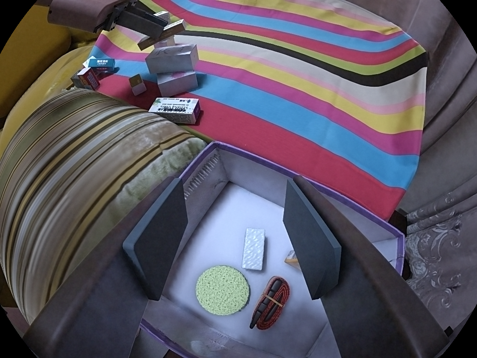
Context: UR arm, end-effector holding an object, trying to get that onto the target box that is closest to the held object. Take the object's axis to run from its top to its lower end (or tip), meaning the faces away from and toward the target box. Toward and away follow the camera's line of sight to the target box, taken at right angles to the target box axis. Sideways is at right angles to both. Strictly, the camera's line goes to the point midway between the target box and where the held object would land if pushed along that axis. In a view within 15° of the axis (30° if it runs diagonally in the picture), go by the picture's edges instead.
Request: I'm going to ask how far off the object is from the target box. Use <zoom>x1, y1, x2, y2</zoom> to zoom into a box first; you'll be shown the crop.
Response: <zoom>130, 0, 230, 100</zoom>
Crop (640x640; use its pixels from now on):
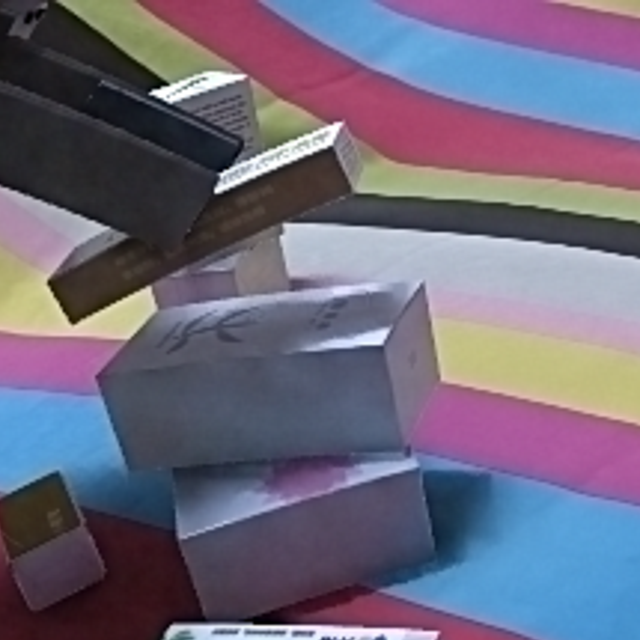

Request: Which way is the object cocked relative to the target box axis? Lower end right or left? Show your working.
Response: Lower end at (216, 241)
10 mm back along its center line: (200, 210)
If it were straight, that would be at (208, 207)
The difference has a component of 8.6 px left
At about 4.03 px/mm, that's 8.6 / 4.03 = 2.1 mm
Its top leans asin(2.1 / 10) = 12° that way, so its lower end points right
Answer: Right

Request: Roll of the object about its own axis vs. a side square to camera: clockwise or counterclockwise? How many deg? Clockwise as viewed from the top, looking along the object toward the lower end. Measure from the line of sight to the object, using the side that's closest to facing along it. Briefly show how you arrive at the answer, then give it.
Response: Across its lower end, its midline runs from (85, 307) to (360, 179)
Square to the camera, that would run from (80, 318) to (358, 172)
So it's rolled about 16° clockwise
Answer: 16 degrees clockwise

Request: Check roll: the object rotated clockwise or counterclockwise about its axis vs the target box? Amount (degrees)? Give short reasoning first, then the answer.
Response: Across its lower end, its midline runs from (85, 307) to (360, 179)
Matched to the target box, that would run from (98, 292) to (352, 190)
So it's rolled about 14° counterclockwise
Answer: 14 degrees counterclockwise

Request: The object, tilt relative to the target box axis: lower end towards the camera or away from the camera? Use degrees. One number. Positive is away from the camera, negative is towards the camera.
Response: -6

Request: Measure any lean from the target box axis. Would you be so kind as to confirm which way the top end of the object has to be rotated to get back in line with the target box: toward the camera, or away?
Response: Toward

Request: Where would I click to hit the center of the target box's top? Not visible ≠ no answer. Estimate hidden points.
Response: (257, 322)

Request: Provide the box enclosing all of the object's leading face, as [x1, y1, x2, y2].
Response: [71, 166, 364, 327]

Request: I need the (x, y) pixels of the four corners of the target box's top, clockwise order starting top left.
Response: (154, 309), (425, 279), (382, 344), (92, 378)

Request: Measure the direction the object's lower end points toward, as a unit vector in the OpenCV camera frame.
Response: [0.23, 0.43, 0.87]

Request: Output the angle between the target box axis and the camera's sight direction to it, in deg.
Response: 68

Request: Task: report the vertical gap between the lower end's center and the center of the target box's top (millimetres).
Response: 28.5

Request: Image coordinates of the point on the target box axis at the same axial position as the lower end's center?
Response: (236, 232)

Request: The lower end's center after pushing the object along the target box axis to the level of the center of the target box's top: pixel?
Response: (239, 331)

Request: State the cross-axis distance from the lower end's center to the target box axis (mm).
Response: 5.8
